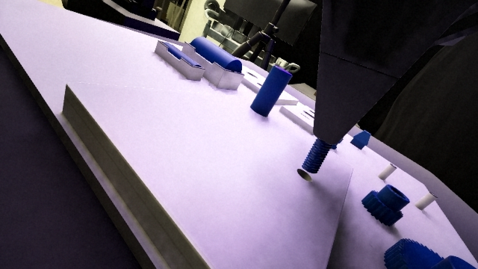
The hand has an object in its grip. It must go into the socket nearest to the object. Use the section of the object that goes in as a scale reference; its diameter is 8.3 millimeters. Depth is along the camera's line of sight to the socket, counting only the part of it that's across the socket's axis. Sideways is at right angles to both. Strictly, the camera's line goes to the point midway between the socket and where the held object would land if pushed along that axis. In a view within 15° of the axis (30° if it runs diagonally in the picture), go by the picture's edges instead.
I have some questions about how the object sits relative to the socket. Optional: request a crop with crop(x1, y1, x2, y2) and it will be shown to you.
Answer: crop(270, 130, 370, 230)
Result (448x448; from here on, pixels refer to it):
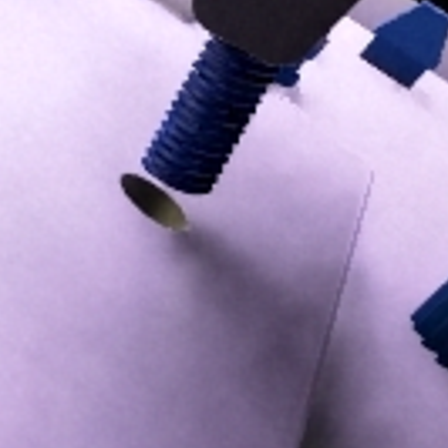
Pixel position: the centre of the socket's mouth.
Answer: (154, 200)
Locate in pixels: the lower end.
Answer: (174, 176)
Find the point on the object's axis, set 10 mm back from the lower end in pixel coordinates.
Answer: (215, 102)
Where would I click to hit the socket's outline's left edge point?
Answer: (122, 175)
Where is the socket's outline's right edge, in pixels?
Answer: (187, 227)
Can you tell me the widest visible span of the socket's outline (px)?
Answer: 82
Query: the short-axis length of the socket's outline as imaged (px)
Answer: 30
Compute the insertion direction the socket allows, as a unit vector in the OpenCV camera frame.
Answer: [-0.46, 0.79, 0.40]
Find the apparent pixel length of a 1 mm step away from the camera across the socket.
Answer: 3.3
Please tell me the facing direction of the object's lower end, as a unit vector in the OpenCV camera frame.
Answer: [-0.34, 0.88, 0.33]
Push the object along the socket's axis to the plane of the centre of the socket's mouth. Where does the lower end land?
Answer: (155, 200)
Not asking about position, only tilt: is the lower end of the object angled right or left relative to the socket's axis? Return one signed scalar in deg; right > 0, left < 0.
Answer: 9
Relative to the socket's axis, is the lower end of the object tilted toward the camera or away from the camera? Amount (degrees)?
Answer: 1 deg toward
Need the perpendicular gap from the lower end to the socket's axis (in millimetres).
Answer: 0.2
